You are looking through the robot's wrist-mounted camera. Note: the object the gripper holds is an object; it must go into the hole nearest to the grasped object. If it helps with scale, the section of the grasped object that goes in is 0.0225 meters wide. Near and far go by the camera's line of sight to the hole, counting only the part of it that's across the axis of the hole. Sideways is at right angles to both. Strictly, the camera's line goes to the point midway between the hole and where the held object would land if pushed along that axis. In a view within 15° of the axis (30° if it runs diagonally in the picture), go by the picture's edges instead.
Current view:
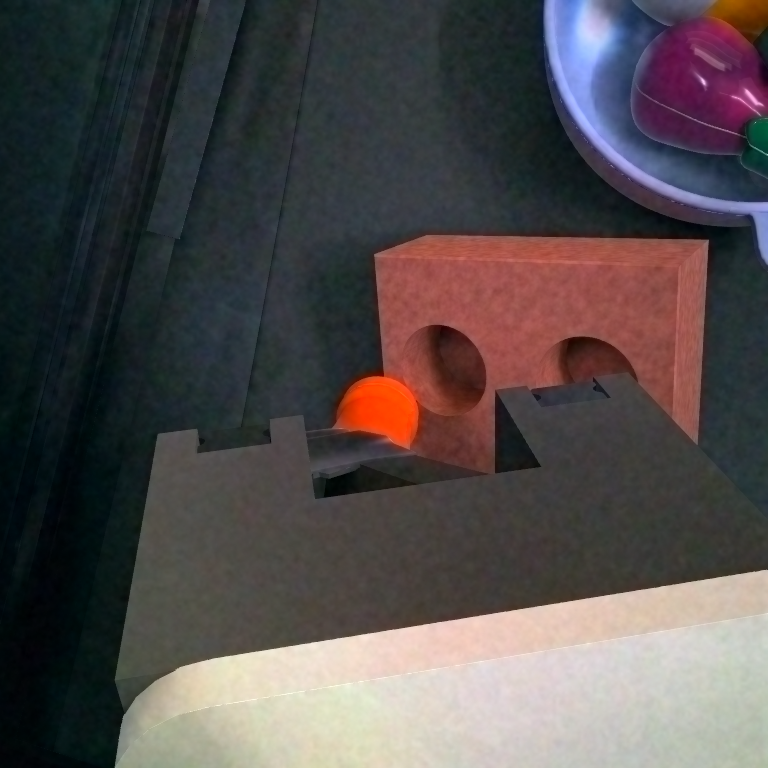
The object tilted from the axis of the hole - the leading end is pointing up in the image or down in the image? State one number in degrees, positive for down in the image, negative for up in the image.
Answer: -19

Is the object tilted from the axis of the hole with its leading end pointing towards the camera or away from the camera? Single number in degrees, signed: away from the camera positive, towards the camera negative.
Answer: +14

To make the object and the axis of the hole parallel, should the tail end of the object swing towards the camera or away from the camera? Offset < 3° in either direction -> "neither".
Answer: Away

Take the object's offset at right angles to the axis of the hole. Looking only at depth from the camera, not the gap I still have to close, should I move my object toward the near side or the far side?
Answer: Toward the far side.

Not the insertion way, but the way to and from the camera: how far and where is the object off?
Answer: 1.6 mm too close to the camera
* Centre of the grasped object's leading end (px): [380, 409]
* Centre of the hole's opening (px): [442, 371]
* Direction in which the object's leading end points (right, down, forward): [0.15, -0.46, 0.88]
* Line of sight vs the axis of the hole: 33°
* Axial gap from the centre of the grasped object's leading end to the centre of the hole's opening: 36.7 mm
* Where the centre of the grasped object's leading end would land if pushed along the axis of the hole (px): [445, 366]
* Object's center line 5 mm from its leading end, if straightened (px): [370, 416]
